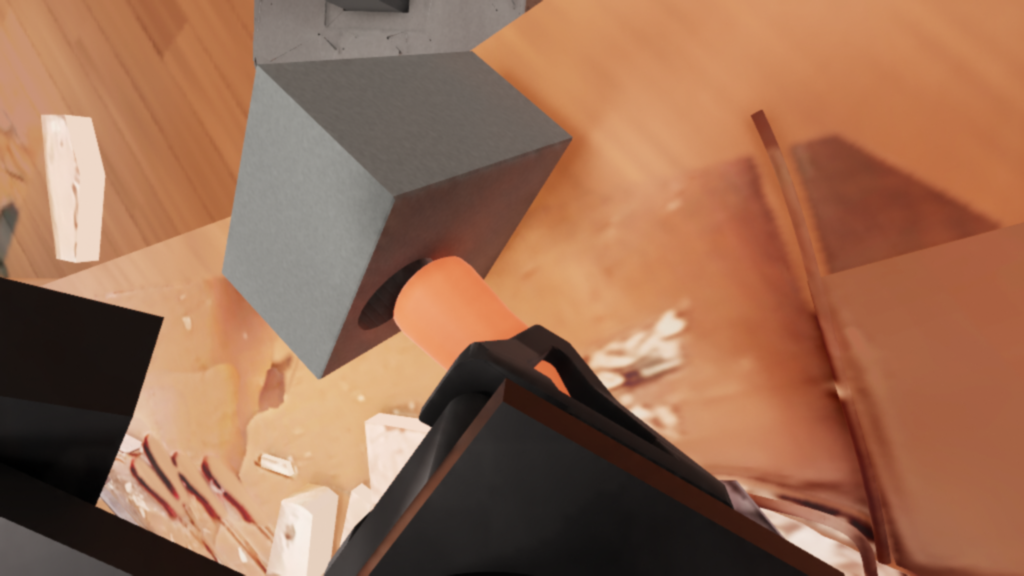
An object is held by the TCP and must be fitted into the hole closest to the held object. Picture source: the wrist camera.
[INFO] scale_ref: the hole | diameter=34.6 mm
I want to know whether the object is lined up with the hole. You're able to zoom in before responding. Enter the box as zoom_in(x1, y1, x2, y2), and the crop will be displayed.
zoom_in(300, 170, 500, 370)
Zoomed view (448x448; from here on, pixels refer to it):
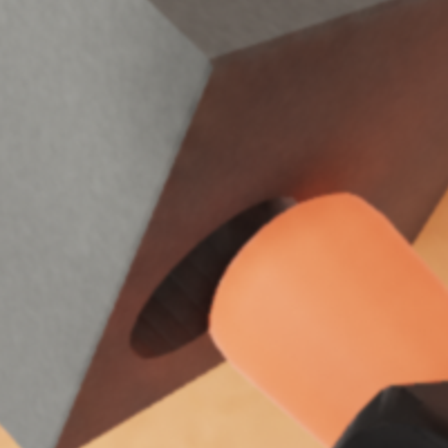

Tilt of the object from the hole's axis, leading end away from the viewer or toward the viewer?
Away

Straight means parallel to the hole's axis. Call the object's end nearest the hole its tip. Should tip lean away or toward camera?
toward

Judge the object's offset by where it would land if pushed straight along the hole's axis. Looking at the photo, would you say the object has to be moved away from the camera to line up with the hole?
No

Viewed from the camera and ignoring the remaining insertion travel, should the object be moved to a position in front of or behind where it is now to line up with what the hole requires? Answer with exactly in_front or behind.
in_front

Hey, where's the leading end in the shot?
[283, 264]

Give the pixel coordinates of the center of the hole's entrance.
[218, 279]

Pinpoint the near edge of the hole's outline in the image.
[188, 252]

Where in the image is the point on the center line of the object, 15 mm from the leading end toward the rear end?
[343, 324]

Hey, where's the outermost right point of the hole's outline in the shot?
[297, 202]

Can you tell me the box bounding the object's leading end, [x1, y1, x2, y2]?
[204, 188, 356, 337]

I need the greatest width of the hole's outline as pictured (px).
224 px

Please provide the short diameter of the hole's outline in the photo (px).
73 px

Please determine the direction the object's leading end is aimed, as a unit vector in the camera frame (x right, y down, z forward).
[-0.69, -0.63, 0.34]

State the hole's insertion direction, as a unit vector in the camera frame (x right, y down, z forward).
[-0.71, -0.68, 0.19]

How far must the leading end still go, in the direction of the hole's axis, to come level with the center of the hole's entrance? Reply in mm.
4.1 mm

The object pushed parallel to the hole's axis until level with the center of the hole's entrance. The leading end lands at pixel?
[266, 247]

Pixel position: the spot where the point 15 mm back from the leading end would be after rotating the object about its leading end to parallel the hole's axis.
[346, 328]

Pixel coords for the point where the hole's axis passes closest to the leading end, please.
[235, 296]
